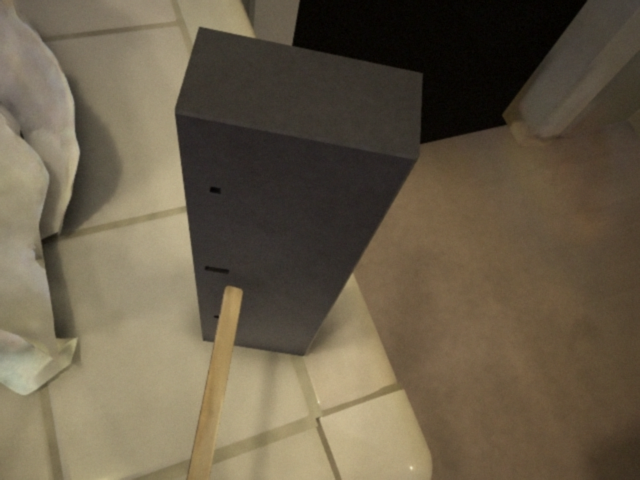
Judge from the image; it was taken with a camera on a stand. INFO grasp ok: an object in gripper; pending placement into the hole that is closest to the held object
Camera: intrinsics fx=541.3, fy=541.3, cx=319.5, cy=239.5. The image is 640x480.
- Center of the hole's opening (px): (216, 270)
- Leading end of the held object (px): (234, 288)
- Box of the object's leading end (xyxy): [224, 284, 243, 291]
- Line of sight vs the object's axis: 66°
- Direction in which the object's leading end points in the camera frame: [0.10, -0.86, 0.51]
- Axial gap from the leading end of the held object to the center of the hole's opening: 3.8 mm
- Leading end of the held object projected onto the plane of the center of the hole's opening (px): (236, 275)
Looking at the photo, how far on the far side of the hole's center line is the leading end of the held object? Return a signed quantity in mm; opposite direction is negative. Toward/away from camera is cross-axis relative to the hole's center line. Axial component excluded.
1.2
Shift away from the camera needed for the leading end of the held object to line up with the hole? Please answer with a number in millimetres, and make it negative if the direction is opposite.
-1.2
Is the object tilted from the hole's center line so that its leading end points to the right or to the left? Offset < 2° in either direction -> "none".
none
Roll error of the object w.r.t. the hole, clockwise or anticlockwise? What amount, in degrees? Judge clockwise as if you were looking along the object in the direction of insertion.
14° clockwise
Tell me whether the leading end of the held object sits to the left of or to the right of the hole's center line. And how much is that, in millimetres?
5.7 mm right
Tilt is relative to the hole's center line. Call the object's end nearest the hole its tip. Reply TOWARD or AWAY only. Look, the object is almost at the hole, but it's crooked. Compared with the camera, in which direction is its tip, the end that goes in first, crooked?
AWAY
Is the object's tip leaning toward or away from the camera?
It's leaning away from the camera.
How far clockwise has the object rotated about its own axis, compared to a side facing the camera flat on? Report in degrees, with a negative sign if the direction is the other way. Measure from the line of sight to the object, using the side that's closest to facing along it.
12
